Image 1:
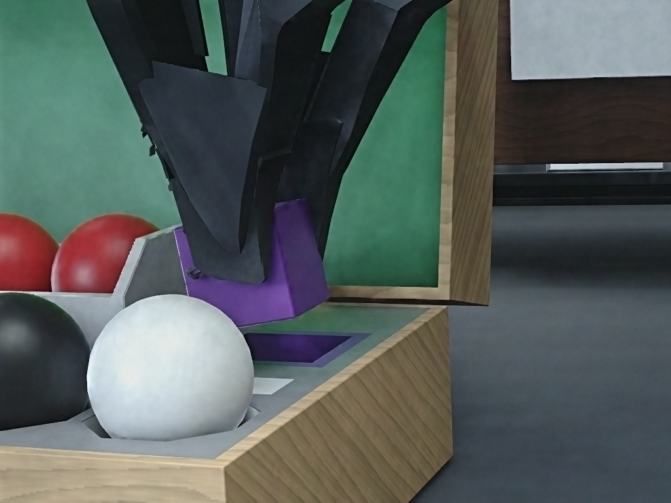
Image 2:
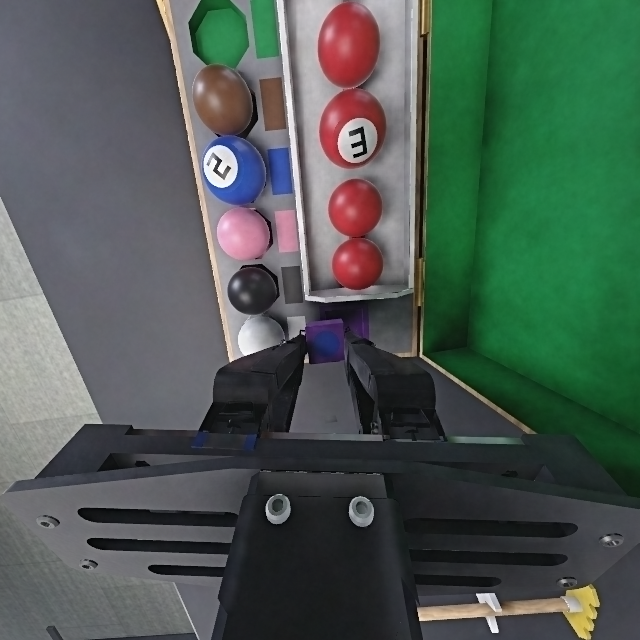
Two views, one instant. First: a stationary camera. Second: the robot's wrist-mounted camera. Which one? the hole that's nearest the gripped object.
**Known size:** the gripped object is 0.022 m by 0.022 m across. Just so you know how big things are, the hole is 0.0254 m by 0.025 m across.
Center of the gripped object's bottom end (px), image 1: [264, 317]
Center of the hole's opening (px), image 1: [278, 347]
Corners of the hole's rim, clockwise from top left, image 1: [199, 358], [249, 332], [353, 336], [310, 363]
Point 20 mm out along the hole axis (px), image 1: [273, 254]
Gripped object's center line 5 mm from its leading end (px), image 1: [259, 293]
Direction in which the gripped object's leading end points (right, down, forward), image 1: [0.20, 0.98, 0.08]
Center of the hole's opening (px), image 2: [344, 327]
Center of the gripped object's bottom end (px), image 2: [326, 337]
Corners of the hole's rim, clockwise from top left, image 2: [324, 310], [363, 308], [364, 344], [326, 346]
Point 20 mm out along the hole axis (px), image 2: [346, 338]
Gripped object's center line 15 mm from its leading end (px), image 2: [326, 341]
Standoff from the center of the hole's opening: 9.2 mm
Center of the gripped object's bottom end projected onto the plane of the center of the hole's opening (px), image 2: [326, 332]
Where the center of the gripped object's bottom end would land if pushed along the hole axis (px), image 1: [267, 360]
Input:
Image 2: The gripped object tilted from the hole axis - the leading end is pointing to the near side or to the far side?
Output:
Far side
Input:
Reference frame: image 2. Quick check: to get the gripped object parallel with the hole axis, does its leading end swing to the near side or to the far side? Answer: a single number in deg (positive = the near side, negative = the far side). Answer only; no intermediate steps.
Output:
10
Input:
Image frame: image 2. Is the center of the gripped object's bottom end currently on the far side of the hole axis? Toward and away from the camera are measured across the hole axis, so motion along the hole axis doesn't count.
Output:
Yes
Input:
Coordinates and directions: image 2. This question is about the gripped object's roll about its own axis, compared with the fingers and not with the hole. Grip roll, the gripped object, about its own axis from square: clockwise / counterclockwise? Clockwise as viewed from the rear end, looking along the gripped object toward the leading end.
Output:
Counterclockwise
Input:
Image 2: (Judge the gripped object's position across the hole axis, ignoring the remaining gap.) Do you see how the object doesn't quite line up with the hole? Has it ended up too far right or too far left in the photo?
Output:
It's ended up too far left.
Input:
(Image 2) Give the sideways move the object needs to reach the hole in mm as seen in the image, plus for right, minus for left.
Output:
+12.3 mm
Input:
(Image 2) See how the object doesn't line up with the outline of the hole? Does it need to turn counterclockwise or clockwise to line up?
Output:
clockwise
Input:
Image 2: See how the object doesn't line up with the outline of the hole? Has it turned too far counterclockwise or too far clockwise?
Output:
counterclockwise
